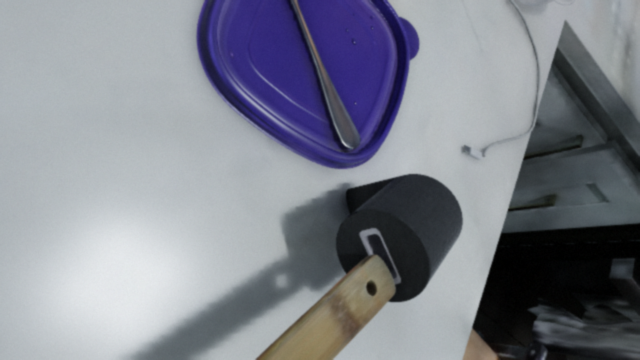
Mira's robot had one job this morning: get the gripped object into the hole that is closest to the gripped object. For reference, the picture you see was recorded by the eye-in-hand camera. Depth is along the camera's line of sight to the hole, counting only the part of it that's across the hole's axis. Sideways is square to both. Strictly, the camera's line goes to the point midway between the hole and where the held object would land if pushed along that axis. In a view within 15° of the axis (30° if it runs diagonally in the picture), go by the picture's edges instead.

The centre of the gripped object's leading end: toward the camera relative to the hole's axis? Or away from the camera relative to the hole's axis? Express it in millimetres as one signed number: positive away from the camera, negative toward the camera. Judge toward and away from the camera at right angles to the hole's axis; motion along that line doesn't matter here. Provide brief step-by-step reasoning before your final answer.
Leading end at (385, 270), hole at (380, 257)
Gap along the axis ≈ 0.6 mm
Pushed straight in, it lands at (385, 269)
Its miss has a component of 5.8 px away from the camera
Scale that way ≈ 1.41 px/mm
Offset = 5.8 / 1.41 = 4.1 mm
So: 4.1
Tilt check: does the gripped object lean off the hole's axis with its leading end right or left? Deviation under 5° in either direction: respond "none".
none
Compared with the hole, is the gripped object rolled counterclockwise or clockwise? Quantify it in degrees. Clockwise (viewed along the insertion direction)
Counterclockwise, 5°
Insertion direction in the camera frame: [0.53, -0.32, 0.78]
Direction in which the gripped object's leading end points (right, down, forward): [0.62, -0.35, 0.70]
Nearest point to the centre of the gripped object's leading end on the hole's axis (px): (379, 257)
